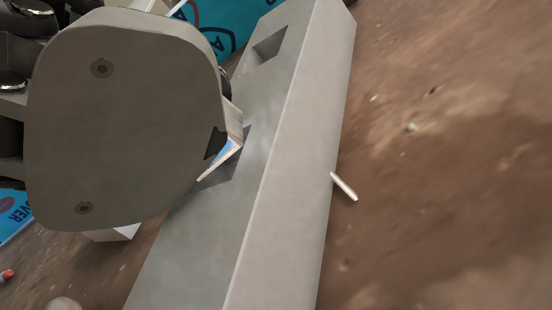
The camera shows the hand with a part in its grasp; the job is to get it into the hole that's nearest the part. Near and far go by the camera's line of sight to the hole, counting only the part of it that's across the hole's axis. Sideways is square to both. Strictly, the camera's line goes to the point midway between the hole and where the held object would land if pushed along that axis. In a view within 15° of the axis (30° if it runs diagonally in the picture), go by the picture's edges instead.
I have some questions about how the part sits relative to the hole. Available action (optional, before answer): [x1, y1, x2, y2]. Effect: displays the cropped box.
[150, 60, 320, 230]
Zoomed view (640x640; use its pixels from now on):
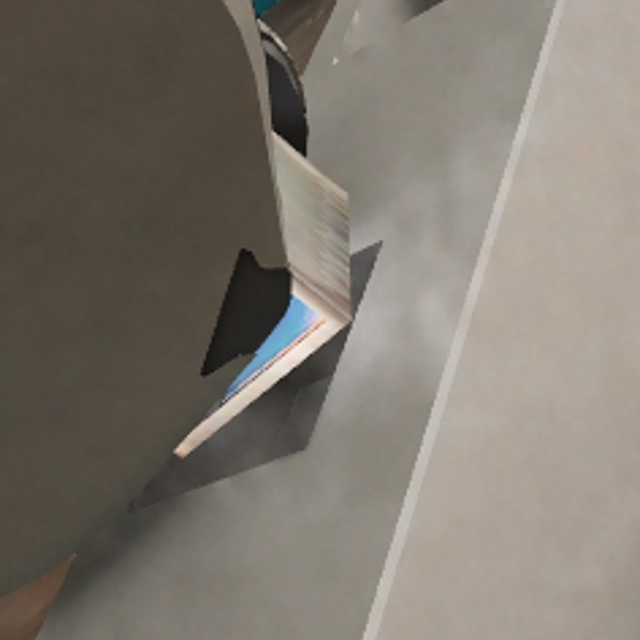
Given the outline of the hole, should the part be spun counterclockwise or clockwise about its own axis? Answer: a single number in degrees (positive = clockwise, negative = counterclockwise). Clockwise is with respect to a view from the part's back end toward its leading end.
22
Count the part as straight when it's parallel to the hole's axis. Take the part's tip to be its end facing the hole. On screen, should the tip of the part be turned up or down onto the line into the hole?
down
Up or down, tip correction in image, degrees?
Down 3°
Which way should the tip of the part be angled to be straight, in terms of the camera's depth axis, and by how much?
Away from the camera, 2°
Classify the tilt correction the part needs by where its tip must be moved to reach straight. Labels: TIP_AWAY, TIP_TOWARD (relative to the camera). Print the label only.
TIP_AWAY
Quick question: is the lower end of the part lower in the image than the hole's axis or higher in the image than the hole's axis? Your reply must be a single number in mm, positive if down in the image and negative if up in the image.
-4
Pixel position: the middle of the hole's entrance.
[256, 375]
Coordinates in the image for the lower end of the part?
[268, 320]
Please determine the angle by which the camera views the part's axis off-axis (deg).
69
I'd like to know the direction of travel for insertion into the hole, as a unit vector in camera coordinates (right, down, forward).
[0.61, 0.61, 0.50]
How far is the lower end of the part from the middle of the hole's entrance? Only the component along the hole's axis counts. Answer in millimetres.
2 mm
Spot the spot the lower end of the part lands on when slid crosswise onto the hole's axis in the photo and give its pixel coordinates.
[239, 360]
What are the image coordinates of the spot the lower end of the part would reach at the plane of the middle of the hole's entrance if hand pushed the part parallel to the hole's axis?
[285, 336]
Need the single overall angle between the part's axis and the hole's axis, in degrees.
3
